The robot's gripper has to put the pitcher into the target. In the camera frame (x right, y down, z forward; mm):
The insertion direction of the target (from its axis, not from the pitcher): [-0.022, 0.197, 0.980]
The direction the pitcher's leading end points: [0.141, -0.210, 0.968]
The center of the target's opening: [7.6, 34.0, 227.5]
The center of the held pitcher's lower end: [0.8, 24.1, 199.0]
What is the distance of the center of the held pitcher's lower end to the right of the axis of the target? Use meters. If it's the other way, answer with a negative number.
-0.0075
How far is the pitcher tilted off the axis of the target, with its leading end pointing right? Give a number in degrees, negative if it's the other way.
9
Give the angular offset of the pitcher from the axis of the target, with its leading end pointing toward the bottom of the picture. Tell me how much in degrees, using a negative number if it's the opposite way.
-23
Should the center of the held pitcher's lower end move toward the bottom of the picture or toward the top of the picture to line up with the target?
down
